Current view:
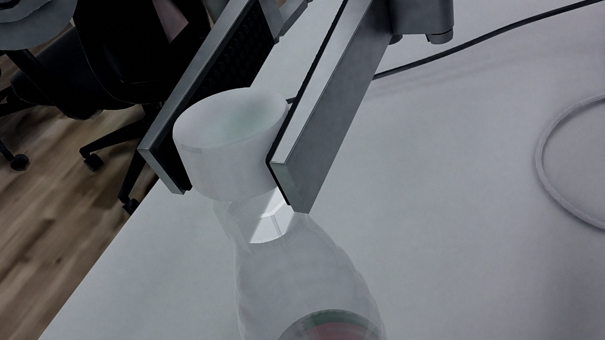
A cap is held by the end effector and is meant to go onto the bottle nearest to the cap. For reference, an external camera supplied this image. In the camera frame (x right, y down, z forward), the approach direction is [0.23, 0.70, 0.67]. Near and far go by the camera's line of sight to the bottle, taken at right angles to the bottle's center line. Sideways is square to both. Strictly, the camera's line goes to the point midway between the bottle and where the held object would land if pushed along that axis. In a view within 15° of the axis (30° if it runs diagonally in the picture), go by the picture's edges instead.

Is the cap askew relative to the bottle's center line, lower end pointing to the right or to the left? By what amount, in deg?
5° left
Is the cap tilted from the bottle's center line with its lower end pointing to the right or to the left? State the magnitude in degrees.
5° left
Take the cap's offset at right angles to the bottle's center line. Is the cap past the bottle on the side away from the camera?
Yes
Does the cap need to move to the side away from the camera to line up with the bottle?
No
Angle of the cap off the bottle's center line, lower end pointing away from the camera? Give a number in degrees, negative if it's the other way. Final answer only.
-6
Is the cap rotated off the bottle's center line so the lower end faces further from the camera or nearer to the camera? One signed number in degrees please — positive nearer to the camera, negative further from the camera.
6
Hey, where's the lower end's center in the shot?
(246,167)
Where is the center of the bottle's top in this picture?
(254,186)
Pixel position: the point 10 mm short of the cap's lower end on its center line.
(237,140)
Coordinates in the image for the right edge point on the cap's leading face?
(297,149)
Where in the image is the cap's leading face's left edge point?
(193,186)
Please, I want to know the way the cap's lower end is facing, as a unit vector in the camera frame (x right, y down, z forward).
[0.19, 0.79, 0.58]
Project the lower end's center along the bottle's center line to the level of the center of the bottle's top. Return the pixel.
(252,182)
